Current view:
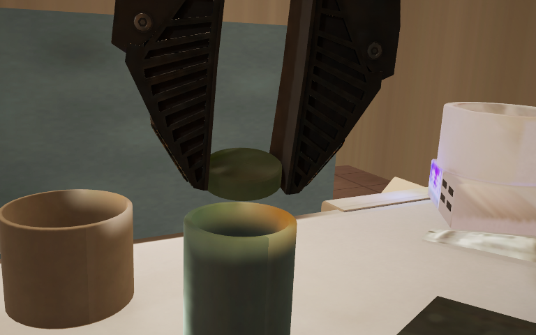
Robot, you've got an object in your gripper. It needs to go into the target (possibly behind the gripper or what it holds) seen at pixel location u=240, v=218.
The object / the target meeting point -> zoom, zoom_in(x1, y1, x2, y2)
zoom_in(140, 80, 320, 260)
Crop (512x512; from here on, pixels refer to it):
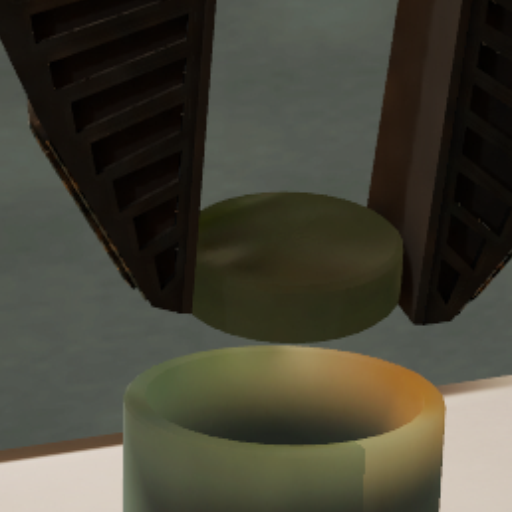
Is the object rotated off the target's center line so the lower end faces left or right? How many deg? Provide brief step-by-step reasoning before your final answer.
Lower end at (289, 289)
10 mm back along its center line: (291, 211)
If it were straight, that would be at (291, 205)
The difference has a component of 0.6 px left
At about 8.77 px/mm, that's 0.6 / 8.77 = 0.1 mm
Its upper end leans asin(0.1 / 10) = 1° that way, so its lower end points right
So: 1° right
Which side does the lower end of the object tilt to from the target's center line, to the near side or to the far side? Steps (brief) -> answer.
If it were straight, the object would be seen about 74° from end-on
It's seen about 62° from end-on
Its upper end leans 74 - 62 = 12° to the near side, so its lower end points to the far side
So: Far side
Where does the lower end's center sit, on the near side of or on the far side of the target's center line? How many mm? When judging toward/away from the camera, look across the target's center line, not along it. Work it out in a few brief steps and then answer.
Lower end at (289, 289), target at (285, 393)
Gap along the axis ≈ 12.8 mm
Pushed straight in, it lands at (285, 393)
Its miss has a component of 0.5 px to the far side
Scale that way ≈ 2.84 px/mm
Offset = 0.5 / 2.84 = 0.2 mm
So: 0.2 mm to the far side
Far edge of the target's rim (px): (287, 350)
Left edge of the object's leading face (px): (176, 286)
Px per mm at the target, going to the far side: 2.8
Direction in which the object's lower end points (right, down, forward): [-0.05, 0.90, 0.44]
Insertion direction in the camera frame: [-0.05, 0.97, 0.24]
